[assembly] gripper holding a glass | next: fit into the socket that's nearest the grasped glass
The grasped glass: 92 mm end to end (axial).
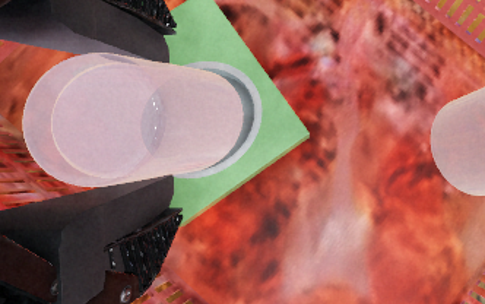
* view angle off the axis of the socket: 18°
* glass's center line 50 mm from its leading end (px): (146, 121)
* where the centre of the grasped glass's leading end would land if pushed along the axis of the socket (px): (194, 123)
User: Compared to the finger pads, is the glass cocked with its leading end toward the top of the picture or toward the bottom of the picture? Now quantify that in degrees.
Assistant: 0°
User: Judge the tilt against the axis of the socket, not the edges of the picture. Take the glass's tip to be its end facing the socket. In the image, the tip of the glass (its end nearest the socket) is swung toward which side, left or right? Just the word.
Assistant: right
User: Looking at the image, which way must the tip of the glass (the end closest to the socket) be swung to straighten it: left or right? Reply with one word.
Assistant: left
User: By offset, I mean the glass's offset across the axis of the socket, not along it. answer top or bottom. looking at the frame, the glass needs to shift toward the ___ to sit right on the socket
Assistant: top
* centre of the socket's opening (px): (198, 118)
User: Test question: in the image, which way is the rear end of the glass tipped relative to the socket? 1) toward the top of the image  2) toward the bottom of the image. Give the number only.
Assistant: 2
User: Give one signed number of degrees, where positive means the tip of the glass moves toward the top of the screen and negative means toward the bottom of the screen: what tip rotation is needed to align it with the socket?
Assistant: -10
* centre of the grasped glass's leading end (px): (190, 121)
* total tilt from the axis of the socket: 12°
